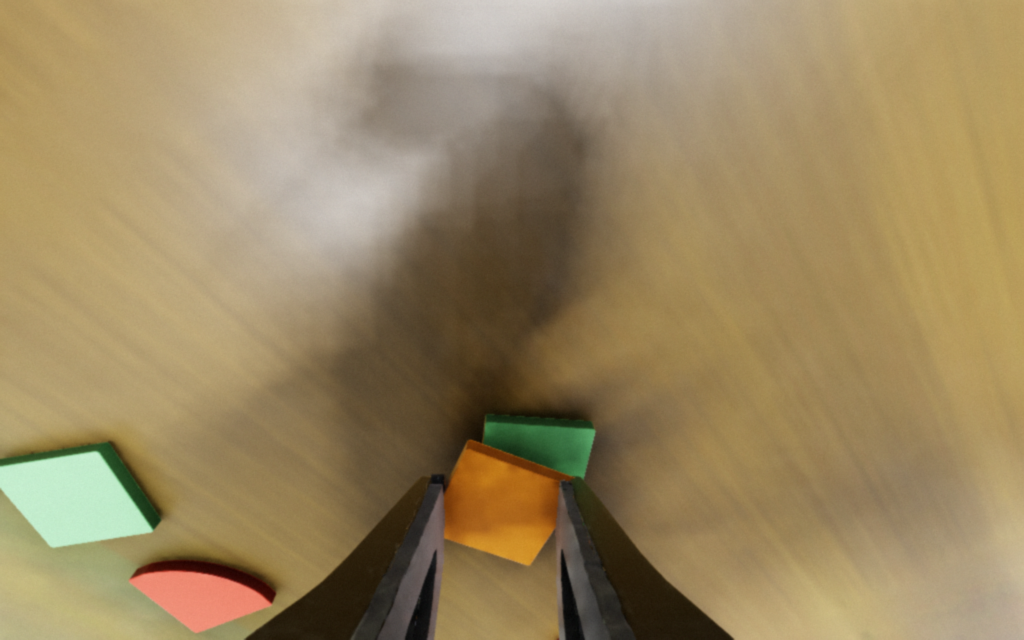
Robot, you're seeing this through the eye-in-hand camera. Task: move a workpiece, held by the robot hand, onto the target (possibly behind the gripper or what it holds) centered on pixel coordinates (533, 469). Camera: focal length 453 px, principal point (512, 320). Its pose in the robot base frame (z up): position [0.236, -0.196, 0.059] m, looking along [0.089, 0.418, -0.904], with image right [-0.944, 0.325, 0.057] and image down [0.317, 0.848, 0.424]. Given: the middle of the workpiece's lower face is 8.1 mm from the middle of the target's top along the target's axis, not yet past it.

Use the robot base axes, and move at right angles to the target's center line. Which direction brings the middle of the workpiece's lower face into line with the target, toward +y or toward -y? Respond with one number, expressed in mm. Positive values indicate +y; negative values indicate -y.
+2
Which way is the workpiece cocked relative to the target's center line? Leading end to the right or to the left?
Right
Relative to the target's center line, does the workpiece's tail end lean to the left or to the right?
Left
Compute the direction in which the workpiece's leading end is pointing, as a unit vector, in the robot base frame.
[-0.07, 0.04, -1.00]
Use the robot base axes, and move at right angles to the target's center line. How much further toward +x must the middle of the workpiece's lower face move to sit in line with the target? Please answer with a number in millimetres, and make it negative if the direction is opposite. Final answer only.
-8
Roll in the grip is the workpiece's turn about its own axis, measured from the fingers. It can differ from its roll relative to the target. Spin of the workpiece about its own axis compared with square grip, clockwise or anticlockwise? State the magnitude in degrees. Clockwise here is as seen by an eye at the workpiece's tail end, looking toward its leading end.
Clockwise, 22°
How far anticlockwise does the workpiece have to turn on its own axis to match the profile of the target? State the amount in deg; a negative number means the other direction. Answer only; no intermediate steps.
+17
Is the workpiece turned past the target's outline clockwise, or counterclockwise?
clockwise
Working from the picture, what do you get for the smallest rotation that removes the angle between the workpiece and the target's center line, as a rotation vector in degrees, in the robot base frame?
[-2, -4, 0]
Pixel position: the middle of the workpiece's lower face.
(501, 499)
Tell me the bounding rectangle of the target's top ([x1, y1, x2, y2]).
[474, 422, 596, 510]
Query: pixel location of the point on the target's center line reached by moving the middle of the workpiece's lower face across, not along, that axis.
(537, 496)
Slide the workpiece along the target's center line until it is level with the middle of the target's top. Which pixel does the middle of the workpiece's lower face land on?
(499, 472)
